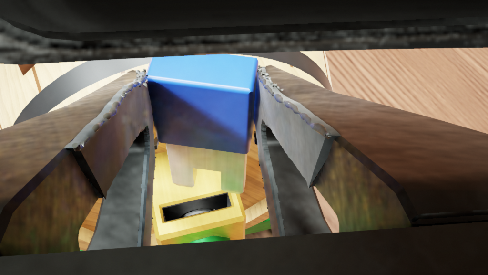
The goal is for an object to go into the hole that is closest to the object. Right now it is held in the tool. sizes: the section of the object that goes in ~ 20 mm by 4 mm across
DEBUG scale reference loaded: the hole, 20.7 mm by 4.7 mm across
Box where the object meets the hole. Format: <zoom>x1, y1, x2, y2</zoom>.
<zoom>20, 10, 280, 270</zoom>
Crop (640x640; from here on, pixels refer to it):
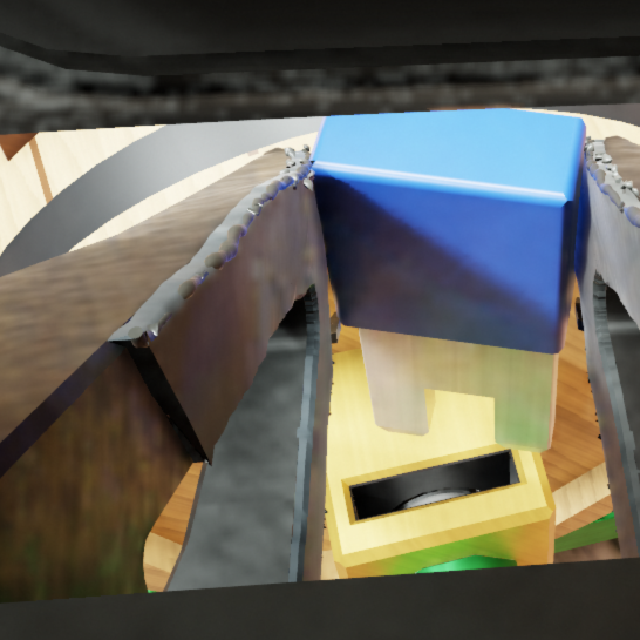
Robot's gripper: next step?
Turn the object 23° anticlockwise, as seen from its top. Shift the object 4.3 mm to the left and 2.2 mm further from the camera. Then slide it straight in.
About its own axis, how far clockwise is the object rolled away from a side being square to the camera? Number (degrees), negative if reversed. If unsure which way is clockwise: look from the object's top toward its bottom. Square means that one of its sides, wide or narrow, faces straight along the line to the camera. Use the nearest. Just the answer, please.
13
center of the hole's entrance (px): [434, 481]
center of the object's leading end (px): [465, 435]
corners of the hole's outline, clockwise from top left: [346, 481], [511, 443], [522, 481], [353, 520]
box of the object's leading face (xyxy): [381, 412, 549, 458]
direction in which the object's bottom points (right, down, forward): [-0.03, 0.56, 0.83]
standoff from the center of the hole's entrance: 15.2 mm
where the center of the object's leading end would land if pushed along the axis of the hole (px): [470, 493]
